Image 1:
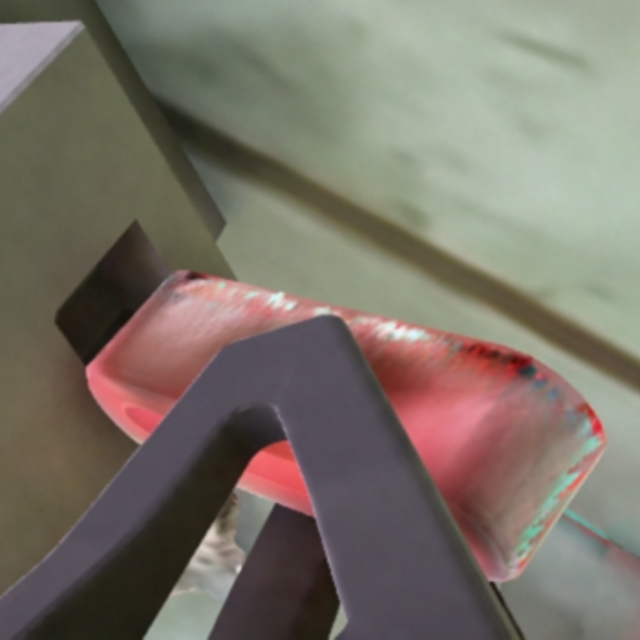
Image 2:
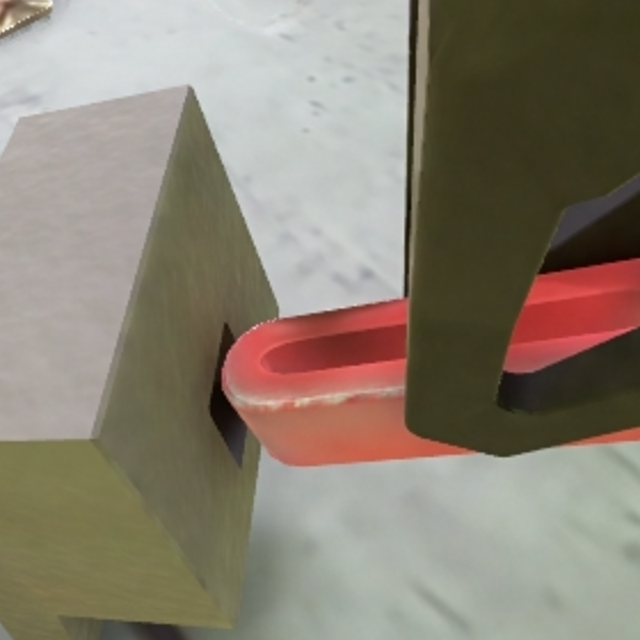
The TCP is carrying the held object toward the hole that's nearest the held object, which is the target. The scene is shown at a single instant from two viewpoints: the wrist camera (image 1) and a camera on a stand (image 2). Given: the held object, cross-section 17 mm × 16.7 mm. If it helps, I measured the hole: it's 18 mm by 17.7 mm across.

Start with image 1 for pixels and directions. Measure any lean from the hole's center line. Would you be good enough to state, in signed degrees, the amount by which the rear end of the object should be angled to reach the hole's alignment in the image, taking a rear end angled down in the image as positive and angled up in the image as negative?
-5°
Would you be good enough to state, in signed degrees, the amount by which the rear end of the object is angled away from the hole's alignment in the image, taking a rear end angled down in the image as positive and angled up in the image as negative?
+5°
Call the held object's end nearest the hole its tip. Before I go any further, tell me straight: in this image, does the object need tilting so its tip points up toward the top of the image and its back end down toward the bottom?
No
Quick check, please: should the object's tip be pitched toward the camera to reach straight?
Yes
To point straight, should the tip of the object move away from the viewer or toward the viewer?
toward
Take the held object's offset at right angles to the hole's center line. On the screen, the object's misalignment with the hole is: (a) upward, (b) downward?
(b) downward
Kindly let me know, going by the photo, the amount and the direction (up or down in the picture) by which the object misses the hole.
Down, 4.3 mm
